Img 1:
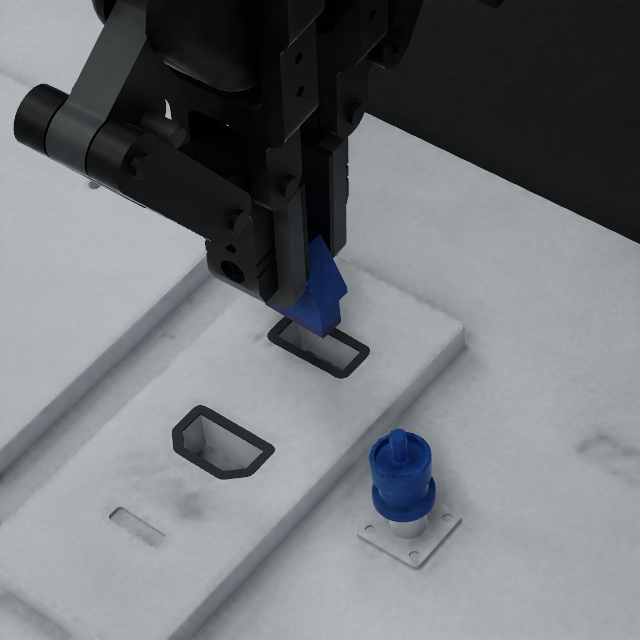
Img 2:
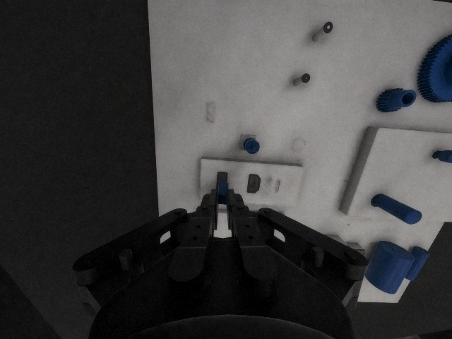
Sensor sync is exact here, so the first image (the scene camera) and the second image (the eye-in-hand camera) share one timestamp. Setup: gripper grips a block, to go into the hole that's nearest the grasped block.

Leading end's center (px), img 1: (303, 313)

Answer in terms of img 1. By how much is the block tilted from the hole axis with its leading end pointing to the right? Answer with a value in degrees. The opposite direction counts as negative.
1

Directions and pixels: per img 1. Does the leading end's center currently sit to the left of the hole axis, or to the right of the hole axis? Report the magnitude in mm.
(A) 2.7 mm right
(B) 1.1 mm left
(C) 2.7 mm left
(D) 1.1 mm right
C
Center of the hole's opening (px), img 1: (318, 343)
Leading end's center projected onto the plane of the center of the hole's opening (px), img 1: (306, 339)
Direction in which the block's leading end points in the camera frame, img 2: [-0.05, -0.30, 0.95]
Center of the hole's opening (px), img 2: (221, 181)
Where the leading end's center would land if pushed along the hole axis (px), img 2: (222, 184)
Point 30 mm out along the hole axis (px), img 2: (221, 193)
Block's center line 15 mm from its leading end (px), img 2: (222, 193)
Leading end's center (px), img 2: (222, 187)
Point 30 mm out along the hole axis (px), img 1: (308, 256)
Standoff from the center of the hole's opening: 9.2 mm
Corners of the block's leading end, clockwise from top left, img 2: (220, 179), (226, 180), (224, 195), (218, 194)
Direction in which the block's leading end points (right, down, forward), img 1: [0.09, 0.65, 0.76]
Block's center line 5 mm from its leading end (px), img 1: (301, 299)

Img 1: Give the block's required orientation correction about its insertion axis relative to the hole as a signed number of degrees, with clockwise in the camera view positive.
-2°
